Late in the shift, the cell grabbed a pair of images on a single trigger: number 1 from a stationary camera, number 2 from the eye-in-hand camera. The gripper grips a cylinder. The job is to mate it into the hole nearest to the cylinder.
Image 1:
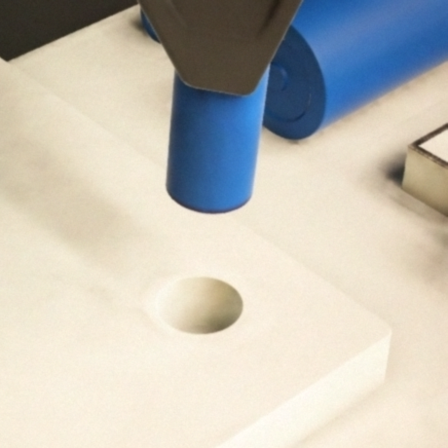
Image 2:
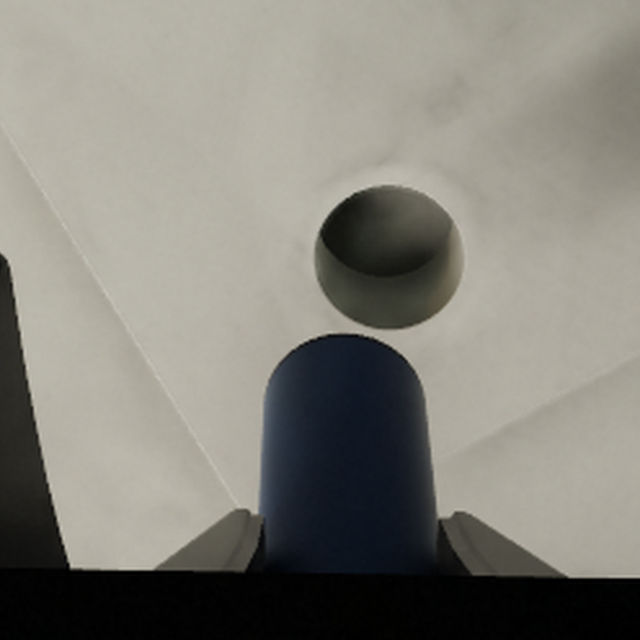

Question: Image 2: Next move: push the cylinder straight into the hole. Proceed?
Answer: Not yet. Tilt the cylinder's back end 4° to the near side, pivoting on its leading end. Shift the cylinder 5.9 mm right. Then slide it straight in.
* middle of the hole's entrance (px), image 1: (199, 304)
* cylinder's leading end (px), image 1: (209, 189)
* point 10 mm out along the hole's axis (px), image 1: (200, 266)
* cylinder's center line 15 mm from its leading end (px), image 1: (216, 120)
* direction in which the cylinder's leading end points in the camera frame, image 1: [-0.02, 0.75, 0.66]
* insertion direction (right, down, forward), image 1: [0.05, 0.75, 0.66]
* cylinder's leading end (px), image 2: (344, 405)
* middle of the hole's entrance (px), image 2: (389, 258)
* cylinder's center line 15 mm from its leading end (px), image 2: (347, 500)
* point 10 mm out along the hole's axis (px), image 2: (393, 296)
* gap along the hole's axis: 33.6 mm
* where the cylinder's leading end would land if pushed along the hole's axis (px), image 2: (338, 259)
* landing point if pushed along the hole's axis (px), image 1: (206, 323)
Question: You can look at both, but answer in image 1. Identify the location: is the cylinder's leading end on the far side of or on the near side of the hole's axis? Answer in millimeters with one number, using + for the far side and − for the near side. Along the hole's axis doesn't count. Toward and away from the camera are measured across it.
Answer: -5.8
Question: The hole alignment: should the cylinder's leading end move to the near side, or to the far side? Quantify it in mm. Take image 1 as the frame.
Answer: 5.8 mm to the far side
